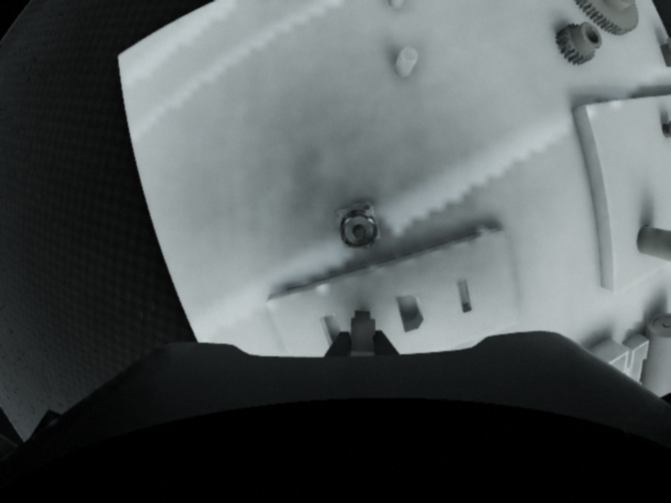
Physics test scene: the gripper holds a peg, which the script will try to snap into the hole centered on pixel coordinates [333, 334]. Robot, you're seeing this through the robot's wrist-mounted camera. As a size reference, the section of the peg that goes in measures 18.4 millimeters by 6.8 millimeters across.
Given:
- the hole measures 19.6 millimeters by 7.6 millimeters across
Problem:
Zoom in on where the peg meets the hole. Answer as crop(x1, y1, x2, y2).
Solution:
crop(300, 280, 440, 420)
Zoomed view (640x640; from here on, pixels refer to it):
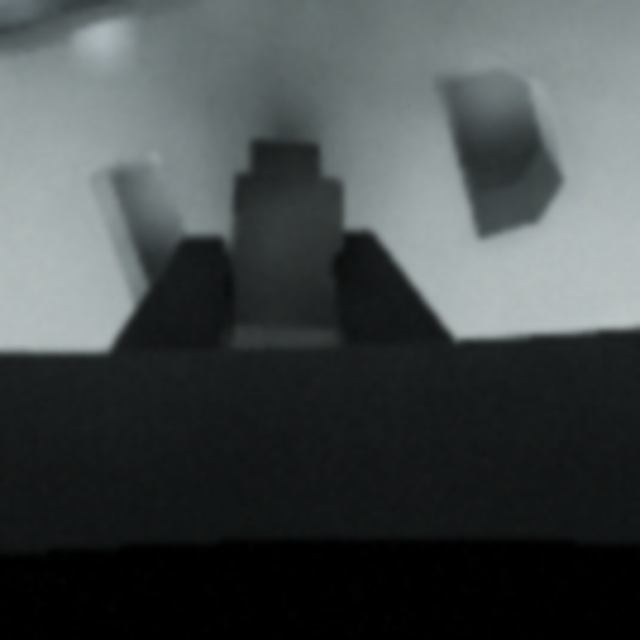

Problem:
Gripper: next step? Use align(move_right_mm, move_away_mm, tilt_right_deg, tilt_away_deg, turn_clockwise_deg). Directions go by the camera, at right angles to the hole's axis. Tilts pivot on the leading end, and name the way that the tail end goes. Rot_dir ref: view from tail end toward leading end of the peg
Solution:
align(-12.6, 4.1, 0, -7, -21)

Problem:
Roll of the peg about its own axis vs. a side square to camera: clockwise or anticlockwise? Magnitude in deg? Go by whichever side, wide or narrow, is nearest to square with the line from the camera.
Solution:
7 deg clockwise

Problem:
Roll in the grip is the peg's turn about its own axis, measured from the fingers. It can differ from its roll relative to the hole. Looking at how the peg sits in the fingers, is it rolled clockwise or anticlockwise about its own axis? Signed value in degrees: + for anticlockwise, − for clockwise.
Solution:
-6
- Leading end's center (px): (276,221)
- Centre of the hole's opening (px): (151,247)
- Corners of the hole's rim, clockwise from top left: (86,172), (158,153), (214,318), (145,336)
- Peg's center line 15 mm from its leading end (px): (280,304)
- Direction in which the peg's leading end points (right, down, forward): [0.05, -0.30, 0.95]
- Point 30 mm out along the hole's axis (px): (132,396)
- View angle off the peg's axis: 31 deg
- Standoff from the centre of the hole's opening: 1.5 mm
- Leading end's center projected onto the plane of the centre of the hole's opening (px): (276,215)
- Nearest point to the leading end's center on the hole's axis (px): (150,253)
